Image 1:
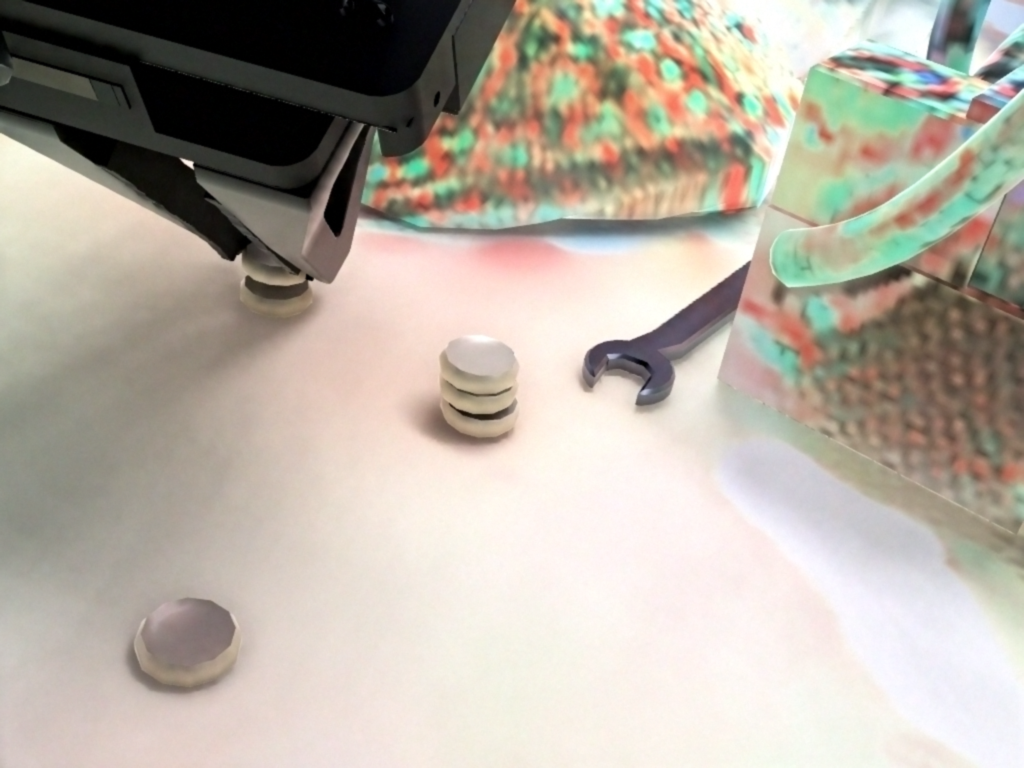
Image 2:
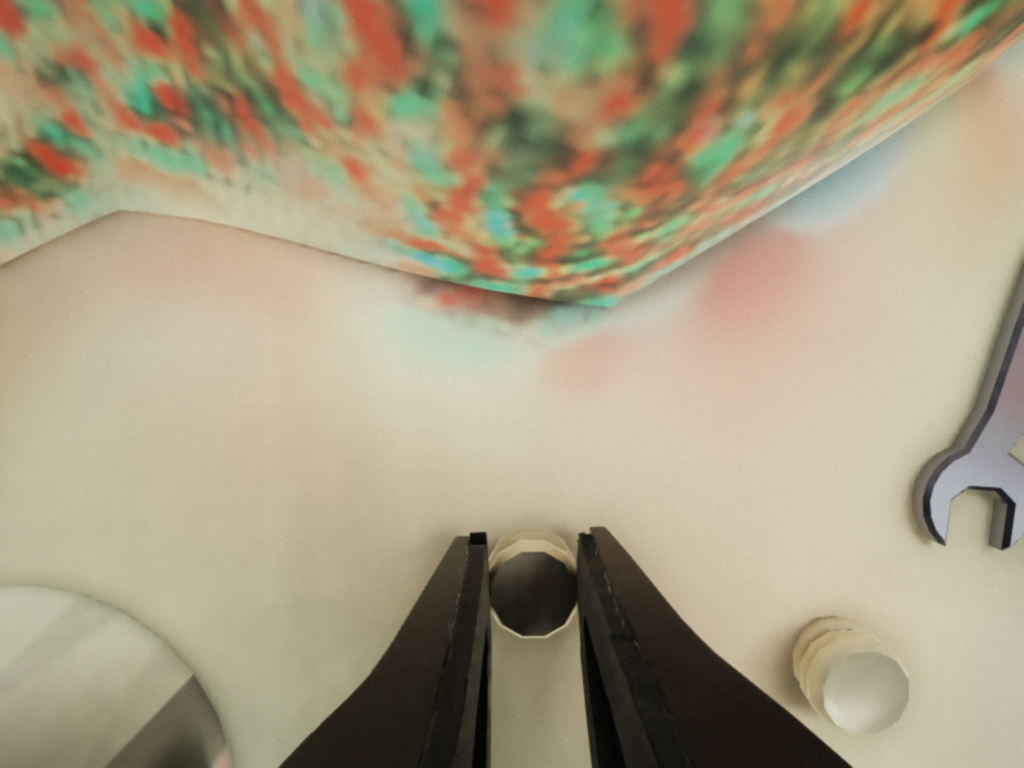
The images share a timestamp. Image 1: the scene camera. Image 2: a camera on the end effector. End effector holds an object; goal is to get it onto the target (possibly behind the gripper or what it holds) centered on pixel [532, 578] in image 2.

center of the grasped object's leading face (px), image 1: (277, 269)
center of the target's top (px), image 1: (276, 282)
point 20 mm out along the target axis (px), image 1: (280, 203)
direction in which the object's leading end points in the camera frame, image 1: [-0.16, 0.84, 0.52]
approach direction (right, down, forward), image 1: [-0.14, 0.80, 0.58]
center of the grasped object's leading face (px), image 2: (532, 584)
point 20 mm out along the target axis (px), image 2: (537, 633)
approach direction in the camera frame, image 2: [0.00, -0.07, 1.00]
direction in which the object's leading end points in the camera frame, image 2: [0.01, 0.00, 1.00]
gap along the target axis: 3 mm
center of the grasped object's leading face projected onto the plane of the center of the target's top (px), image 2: (532, 576)
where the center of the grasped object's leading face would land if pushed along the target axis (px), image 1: (277, 282)
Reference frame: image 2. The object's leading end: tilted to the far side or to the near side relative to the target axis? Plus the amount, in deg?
4° to the far side
